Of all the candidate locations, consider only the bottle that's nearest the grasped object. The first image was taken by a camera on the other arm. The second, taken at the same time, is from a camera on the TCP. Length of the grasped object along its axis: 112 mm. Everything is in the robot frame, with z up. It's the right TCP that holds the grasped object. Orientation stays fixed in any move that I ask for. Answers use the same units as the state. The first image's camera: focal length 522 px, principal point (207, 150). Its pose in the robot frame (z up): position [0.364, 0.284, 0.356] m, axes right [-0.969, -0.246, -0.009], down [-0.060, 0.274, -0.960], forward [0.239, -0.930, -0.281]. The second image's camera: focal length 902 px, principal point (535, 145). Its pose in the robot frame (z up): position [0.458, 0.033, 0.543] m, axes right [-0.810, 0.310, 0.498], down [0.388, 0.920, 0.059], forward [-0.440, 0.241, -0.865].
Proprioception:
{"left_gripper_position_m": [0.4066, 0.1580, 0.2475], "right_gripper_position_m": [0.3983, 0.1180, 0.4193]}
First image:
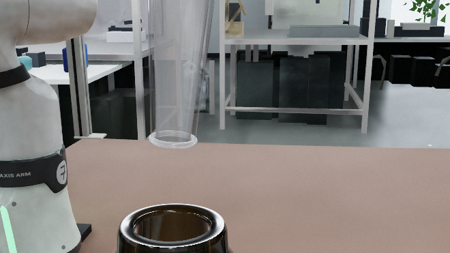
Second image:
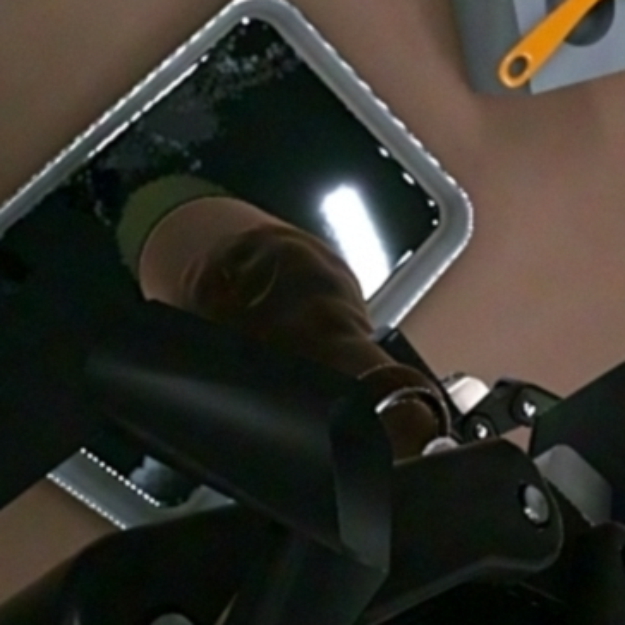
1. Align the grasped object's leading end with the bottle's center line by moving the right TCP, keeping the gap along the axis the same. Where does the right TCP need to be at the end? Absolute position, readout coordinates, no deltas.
[0.3990, 0.1181, 0.4193]
